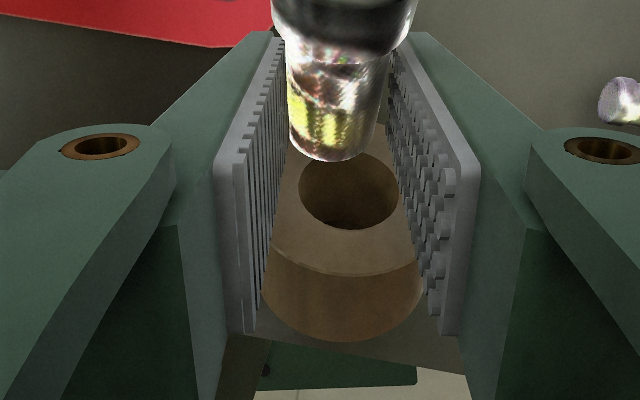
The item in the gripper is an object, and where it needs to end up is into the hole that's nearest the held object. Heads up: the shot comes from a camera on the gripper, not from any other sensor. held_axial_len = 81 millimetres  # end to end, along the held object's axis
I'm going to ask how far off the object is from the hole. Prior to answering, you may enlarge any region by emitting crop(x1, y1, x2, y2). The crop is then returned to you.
crop(100, 0, 460, 360)
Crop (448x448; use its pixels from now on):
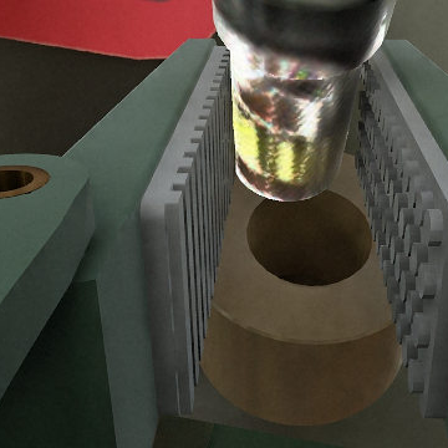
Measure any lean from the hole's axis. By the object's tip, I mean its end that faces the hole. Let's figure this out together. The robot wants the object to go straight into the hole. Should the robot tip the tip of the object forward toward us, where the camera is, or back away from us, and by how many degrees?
Forward toward us, 7 degrees.
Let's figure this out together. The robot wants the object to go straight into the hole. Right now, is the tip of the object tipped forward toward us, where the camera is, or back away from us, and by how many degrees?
Back away from us, 7 degrees.
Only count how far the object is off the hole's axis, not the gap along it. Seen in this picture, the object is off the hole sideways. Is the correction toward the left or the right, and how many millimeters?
Toward the right, 5.7 mm
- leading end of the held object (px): (286, 155)
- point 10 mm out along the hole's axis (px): (312, 201)
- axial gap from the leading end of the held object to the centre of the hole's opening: 22.4 mm
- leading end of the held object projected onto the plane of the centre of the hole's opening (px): (281, 233)
